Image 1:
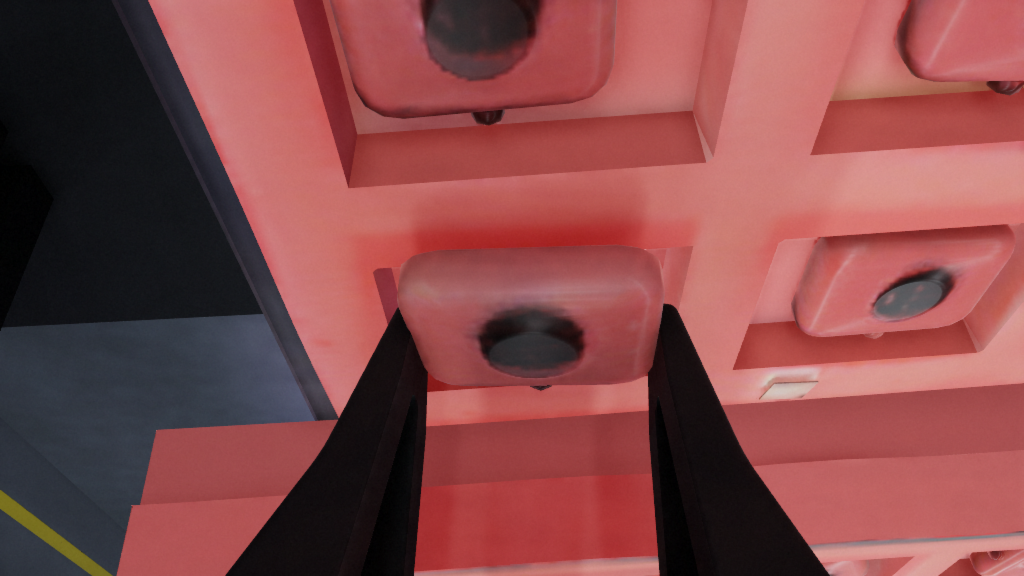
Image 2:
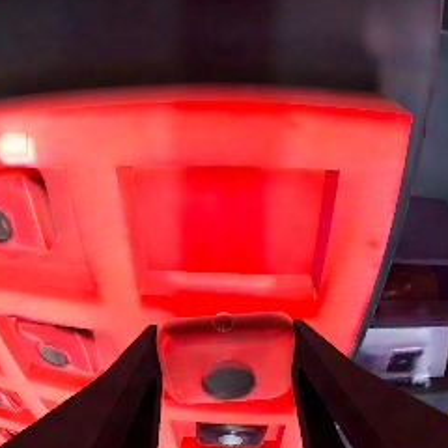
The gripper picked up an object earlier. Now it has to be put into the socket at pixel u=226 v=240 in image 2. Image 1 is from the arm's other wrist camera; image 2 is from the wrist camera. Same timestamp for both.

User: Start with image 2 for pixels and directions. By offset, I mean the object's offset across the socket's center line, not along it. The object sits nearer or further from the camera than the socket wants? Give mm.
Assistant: Further, 32.1 mm.
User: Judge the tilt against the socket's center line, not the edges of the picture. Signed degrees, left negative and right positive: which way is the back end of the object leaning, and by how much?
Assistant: +5°
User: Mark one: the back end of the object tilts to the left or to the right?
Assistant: right
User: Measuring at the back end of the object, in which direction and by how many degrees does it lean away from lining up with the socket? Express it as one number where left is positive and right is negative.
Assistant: -5°
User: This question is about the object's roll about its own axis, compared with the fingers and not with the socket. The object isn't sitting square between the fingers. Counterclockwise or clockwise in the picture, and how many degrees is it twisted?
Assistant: Counterclockwise, 3°
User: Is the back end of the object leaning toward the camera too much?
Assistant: Yes
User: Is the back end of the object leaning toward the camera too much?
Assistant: Yes
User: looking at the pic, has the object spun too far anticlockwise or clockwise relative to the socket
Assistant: anticlockwise
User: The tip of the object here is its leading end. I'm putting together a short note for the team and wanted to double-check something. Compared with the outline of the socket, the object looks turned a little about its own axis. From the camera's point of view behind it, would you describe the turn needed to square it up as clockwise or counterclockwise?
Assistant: Clockwise
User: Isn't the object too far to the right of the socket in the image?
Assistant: Yes
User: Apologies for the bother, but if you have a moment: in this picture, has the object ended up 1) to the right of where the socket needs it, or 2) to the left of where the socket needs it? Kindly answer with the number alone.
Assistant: 1
